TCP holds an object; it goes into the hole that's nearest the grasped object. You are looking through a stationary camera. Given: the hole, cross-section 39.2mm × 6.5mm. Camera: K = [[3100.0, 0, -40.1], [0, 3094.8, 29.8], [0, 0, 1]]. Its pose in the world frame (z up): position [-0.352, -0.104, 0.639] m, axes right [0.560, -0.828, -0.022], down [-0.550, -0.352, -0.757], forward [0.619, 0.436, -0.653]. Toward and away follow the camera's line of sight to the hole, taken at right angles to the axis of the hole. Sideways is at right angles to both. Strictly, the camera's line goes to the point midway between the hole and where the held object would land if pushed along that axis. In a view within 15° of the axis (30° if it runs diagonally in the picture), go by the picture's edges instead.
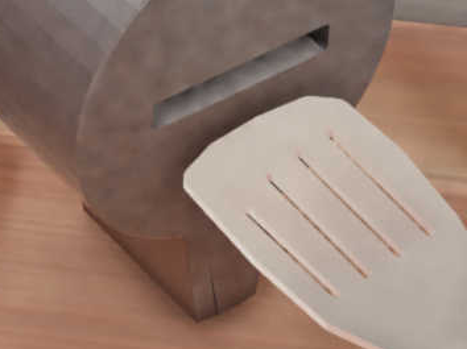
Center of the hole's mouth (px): [241, 77]
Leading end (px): [246, 125]
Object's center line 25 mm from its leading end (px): [333, 211]
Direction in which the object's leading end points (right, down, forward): [-0.55, -0.58, 0.60]
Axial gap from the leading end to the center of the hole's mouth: 5 mm
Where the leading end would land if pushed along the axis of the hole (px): [229, 110]

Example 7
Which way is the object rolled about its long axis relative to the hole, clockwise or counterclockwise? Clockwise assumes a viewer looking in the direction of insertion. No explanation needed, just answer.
Counterclockwise

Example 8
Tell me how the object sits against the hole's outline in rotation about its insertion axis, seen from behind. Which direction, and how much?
Counterclockwise, 6.5 degrees

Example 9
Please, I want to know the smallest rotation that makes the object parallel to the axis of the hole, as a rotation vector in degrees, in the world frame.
[-3, 1, 0]

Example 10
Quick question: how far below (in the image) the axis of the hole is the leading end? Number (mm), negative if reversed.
6

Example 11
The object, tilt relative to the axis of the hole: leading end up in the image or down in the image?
Up

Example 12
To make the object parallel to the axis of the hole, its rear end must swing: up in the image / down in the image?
Up

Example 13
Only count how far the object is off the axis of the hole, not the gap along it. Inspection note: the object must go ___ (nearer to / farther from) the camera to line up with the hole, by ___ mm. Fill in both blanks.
Nearer to, 4 mm

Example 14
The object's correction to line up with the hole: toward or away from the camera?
Toward

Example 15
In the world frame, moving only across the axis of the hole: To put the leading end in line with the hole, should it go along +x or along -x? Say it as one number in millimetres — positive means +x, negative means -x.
2

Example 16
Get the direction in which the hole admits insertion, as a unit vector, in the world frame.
[0.38, 0.92, 0.00]

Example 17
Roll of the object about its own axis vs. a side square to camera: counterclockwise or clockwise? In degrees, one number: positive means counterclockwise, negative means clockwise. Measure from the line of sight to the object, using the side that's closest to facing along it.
-27.5
